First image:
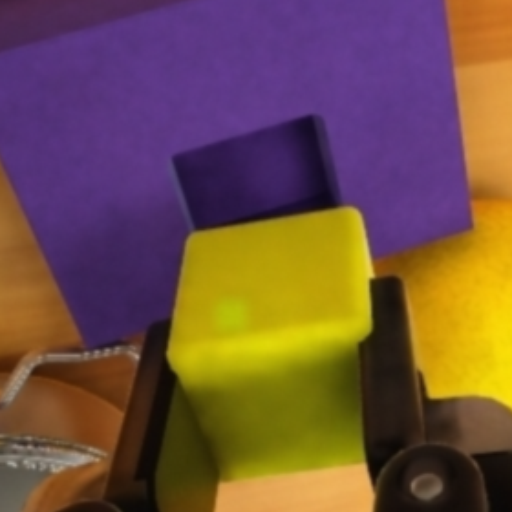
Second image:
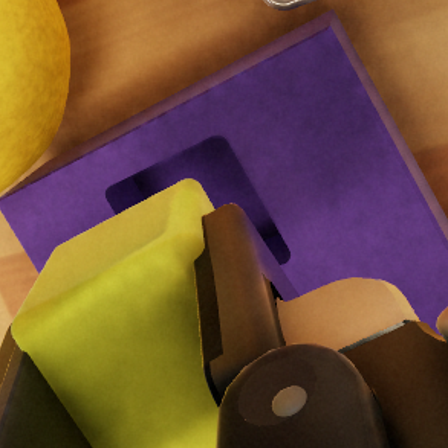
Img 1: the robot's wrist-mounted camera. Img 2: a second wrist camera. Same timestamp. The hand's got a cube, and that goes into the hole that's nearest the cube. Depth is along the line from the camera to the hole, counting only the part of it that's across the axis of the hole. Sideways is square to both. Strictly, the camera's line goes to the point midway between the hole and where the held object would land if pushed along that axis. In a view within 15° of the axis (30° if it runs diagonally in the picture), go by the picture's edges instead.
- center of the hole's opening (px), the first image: (262, 198)
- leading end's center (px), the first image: (289, 280)
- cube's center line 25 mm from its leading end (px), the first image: (287, 391)
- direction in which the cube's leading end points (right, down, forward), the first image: [-0.02, -0.52, 0.85]
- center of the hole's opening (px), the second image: (194, 223)
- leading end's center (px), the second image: (162, 279)
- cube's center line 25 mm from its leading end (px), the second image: (152, 357)
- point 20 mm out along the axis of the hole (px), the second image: (170, 268)
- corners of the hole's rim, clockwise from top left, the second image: (101, 190), (222, 131), (295, 259), (169, 306)
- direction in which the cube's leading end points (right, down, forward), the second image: [0.12, -0.19, 0.97]
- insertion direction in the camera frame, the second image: [0.32, -0.27, 0.91]
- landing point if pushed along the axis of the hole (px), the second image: (193, 221)
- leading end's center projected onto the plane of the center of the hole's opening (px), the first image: (262, 200)
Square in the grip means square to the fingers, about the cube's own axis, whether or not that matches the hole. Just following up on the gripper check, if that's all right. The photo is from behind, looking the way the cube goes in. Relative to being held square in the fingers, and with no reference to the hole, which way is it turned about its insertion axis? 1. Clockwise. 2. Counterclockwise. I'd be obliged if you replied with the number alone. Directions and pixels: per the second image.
1
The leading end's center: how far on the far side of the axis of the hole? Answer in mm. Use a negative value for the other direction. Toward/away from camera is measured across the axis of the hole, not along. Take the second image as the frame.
-0.3
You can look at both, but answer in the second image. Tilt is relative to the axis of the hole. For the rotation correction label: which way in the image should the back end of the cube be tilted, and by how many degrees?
Left, 9°
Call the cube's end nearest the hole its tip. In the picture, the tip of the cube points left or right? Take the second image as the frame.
left
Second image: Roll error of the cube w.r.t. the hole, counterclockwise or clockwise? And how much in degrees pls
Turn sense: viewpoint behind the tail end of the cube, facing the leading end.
0°
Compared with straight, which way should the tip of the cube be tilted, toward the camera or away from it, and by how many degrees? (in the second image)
Toward the camera, 10°
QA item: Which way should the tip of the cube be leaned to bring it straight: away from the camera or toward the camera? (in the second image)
The tip should be leaned 10° toward the camera.
